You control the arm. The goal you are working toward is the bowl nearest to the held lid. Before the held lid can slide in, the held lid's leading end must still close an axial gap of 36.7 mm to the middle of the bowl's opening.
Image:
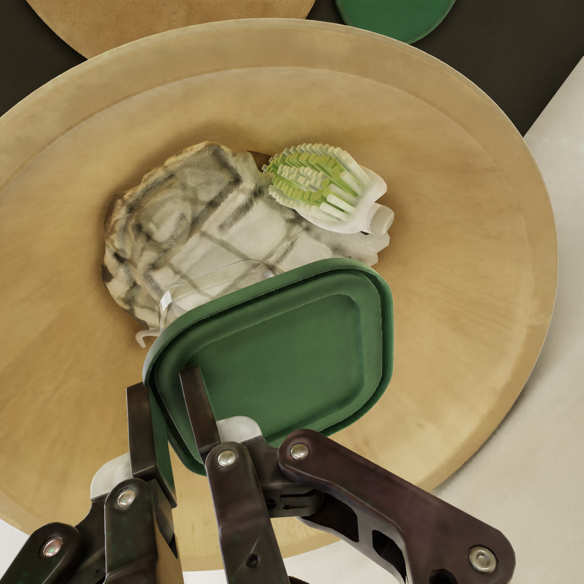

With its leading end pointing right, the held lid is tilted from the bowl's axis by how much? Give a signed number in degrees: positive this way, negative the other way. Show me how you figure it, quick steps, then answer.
Leading end at [279, 372]
10 mm back along its center line: [289, 390]
If it were straight, that would be at [285, 389]
The difference has a component of 3.6 px right
At about 2.65 px/mm, that's 3.6 / 2.65 = 1.4 mm
Its tail end leans asin(1.4 / 10) = 8° that way, so its leading end points left
Answer: -8

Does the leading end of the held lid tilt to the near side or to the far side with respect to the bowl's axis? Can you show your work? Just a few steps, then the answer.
If it were straight, the held lid would be seen about 42° from end-on
It's seen about 51° from end-on
Its tail end leans 51 - 42 = 9° to the far side, so its leading end points to the near side
Answer: Near side

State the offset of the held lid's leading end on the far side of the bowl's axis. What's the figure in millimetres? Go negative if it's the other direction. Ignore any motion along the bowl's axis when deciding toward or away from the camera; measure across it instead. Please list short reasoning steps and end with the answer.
Leading end at [279, 372], bowl at [279, 374]
Gap along the axis ≈ 36.7 mm
Pushed straight in, it lands at [263, 321]
Its miss has a component of 55.2 px to the near side
Scale that way ≈ 1.64 px/mm
Offset = 55.2 / 1.64 = 33.7 mm
Answer: -33.7
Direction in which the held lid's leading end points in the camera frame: [-0.39, -0.57, 0.72]
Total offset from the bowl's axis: 33.7 mm
